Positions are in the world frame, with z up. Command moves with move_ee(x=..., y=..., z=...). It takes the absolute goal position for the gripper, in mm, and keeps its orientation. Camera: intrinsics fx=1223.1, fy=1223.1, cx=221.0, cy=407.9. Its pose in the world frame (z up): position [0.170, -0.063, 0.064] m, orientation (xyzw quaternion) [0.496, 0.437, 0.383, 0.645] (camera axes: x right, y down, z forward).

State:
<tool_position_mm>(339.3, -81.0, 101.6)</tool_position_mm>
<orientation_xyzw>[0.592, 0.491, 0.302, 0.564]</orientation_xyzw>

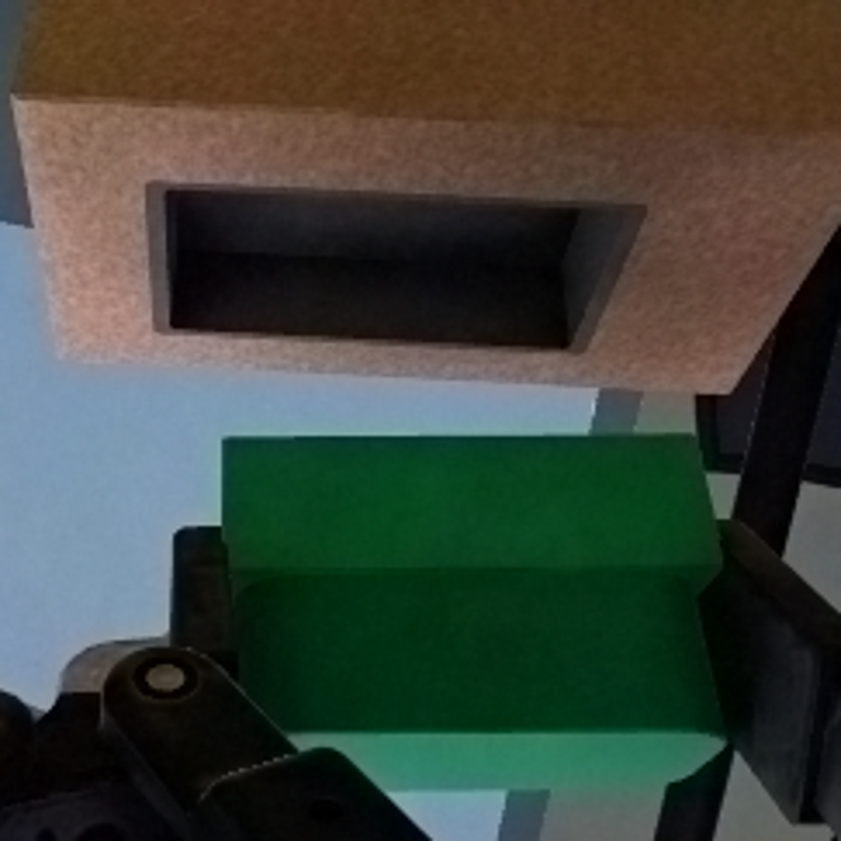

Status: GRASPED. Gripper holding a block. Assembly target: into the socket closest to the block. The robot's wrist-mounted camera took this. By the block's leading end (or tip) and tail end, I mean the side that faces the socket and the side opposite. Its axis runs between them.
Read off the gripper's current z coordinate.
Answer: 101.6
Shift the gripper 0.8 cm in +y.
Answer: move_ee(x=339.3, y=-73.0, z=101.6)
